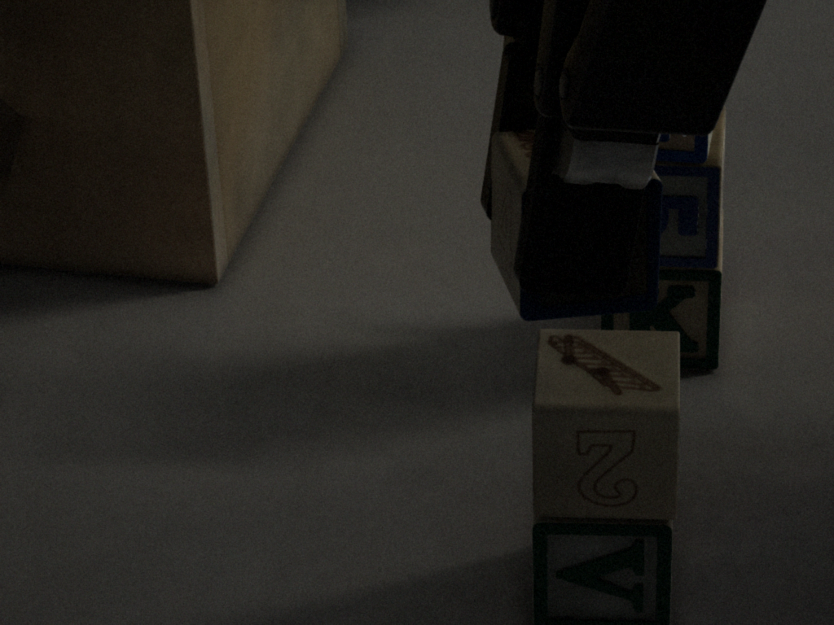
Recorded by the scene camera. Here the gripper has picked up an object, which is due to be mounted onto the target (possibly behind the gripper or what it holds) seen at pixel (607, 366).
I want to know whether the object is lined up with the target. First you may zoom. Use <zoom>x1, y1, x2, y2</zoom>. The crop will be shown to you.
<zoom>430, 140, 800, 510</zoom>
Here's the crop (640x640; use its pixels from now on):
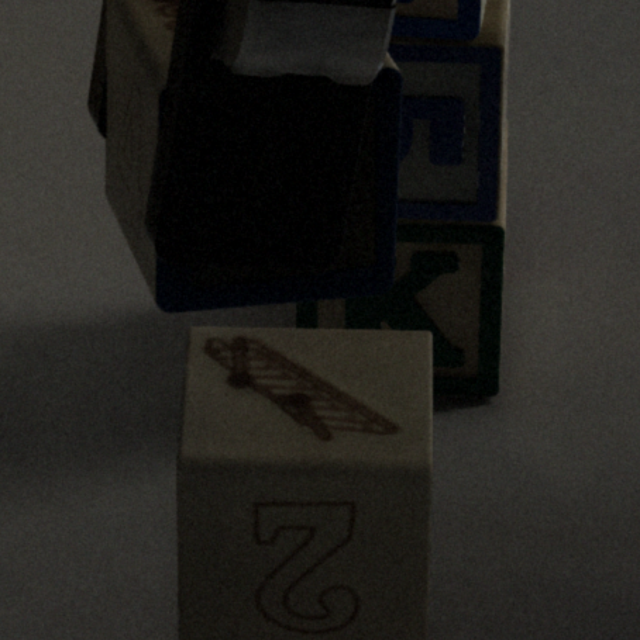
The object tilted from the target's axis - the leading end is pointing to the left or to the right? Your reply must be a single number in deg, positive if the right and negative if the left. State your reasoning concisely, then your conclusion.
Leading end at (246, 249)
10 mm back along its center line: (248, 173)
If it were straight, that would be at (246, 177)
The difference has a component of 2.1 px to the right
At about 8.56 px/mm, that's 2.1 / 8.56 = 0.2 mm
Its upper end leans asin(0.2 / 10) = 1° that way, so its leading end points to the left
Answer: -1
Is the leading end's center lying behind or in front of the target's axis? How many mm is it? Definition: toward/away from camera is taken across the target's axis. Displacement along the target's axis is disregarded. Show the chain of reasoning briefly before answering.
Leading end at (246, 249), target at (307, 391)
Gap along the axis ≈ 21.7 mm
Pushed straight on, it lands at (246, 399)
Its miss has a component of 8.2 px toward the viewer
Scale that way ≈ 4.71 px/mm
Offset = 8.2 / 4.71 = 1.7 mm
Answer: 1.7 mm in front
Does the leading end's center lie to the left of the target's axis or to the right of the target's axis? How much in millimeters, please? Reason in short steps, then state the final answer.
Leading end at (246, 249), target at (307, 391)
Gap along the axis ≈ 21.7 mm
Pushed straight on, it lands at (246, 399)
Its miss has a component of 60.7 px to the left
Scale that way ≈ 8.27 px/mm
Offset = 60.7 / 8.27 = 7.3 mm
Answer: 7.3 mm left
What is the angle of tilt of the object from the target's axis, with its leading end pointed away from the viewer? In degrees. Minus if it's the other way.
-7
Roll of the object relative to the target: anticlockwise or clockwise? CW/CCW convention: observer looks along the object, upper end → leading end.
Anticlockwise
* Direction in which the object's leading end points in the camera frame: [0.01, 0.89, 0.46]
